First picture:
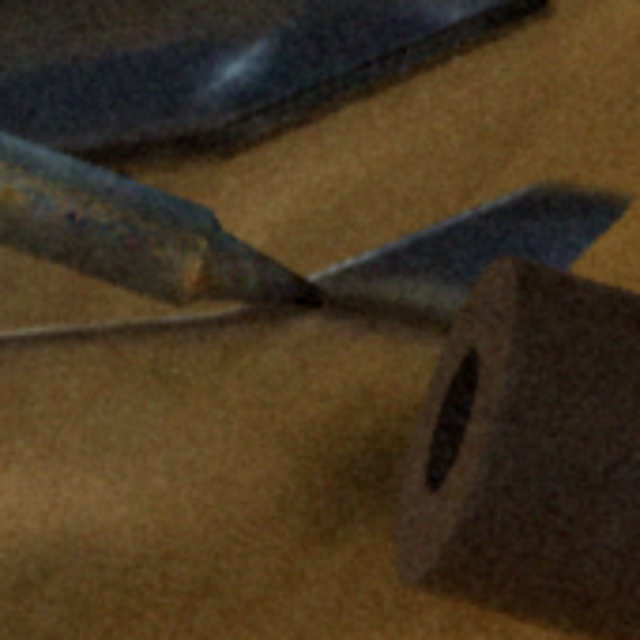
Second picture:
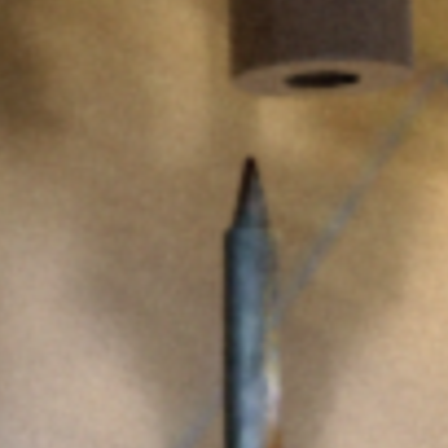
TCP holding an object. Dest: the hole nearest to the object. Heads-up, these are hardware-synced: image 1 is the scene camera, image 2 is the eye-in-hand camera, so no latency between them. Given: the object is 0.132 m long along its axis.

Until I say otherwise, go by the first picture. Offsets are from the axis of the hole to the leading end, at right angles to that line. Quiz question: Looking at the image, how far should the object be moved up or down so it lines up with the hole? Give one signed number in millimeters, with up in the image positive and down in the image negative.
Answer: -5.0 mm
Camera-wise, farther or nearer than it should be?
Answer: Farther
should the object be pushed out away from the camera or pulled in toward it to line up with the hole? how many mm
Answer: pulled in toward the camera, 7.3 mm
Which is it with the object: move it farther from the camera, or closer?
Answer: Move it closer to the camera, 7.3 mm.
